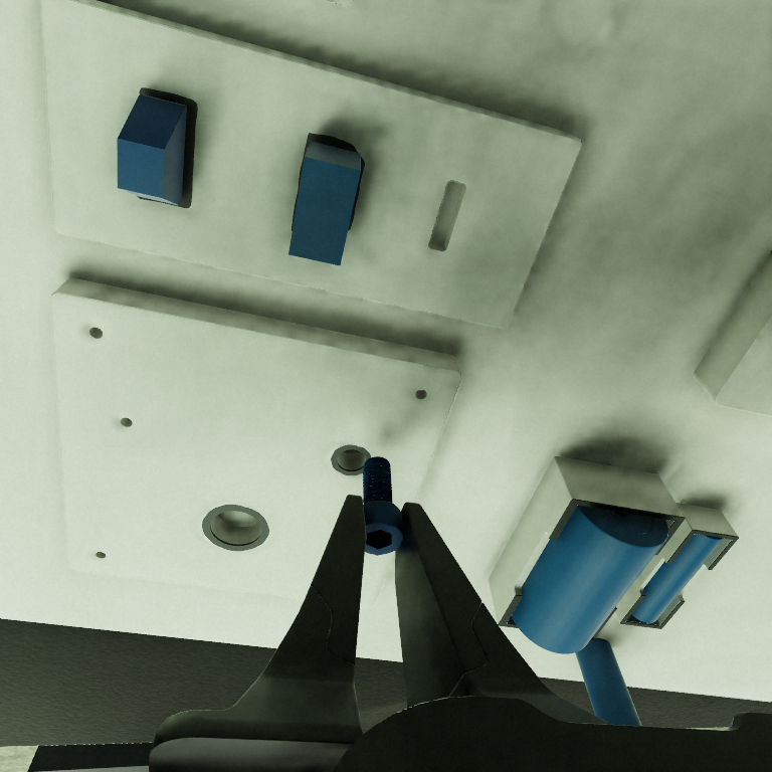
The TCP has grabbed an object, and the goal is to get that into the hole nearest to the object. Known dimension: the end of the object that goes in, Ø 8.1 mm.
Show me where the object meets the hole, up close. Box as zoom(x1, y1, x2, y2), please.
zoom(280, 410, 450, 580)
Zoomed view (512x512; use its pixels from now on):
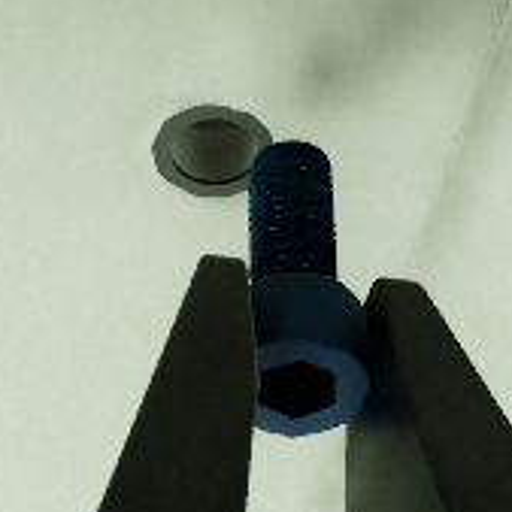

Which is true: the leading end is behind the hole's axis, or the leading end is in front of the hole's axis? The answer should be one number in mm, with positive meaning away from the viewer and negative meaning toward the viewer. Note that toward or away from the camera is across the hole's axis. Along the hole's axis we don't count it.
-5.1

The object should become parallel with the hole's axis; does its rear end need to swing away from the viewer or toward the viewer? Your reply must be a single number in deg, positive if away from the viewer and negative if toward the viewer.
-0.8
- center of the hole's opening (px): (214, 152)
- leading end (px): (290, 167)
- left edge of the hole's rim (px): (169, 153)
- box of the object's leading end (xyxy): [248, 135, 331, 198]
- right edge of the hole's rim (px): (258, 152)
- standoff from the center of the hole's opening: 8.1 mm
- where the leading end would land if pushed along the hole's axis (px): (288, 114)
